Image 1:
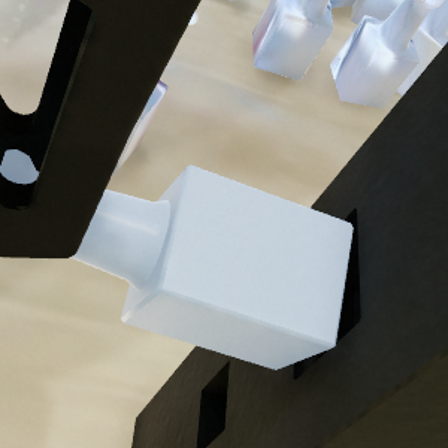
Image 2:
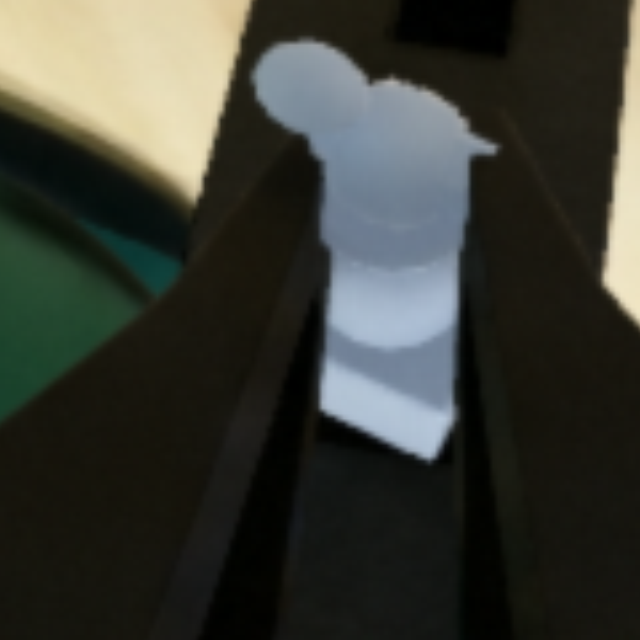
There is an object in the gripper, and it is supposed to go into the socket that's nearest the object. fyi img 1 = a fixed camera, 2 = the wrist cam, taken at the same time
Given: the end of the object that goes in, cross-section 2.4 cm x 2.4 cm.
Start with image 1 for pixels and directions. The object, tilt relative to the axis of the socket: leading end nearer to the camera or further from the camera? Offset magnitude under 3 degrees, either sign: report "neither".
neither
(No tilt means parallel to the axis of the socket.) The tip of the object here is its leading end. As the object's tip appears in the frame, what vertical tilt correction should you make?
Tip tilted up
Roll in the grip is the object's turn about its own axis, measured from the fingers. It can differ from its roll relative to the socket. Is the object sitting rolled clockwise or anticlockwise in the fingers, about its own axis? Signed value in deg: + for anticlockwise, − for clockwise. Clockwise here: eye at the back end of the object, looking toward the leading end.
-23
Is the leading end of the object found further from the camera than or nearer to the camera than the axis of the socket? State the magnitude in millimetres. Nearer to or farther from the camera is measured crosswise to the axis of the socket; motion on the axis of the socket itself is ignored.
further, 1.5 mm
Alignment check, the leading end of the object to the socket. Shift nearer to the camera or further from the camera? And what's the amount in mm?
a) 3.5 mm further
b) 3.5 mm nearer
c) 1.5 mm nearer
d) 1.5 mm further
c
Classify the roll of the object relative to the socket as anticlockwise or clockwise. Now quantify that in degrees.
clockwise, 16 degrees
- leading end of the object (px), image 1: [315, 300]
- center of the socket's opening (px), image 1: [324, 294]
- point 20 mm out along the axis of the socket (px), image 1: [226, 264]
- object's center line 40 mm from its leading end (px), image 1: [115, 233]
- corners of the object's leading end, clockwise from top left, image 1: [297, 259], [355, 223], [336, 348], [277, 371]
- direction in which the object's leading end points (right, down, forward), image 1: [0.92, 0.32, 0.24]
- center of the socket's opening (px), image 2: [387, 358]
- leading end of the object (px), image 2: [388, 341]
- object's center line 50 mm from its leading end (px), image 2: [393, 220]
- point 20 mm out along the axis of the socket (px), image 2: [385, 318]
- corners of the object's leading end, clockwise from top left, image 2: [346, 225], [512, 300], [432, 463], [260, 381]
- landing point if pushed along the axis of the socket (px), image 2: [388, 343]
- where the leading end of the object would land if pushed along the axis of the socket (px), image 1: [319, 301]
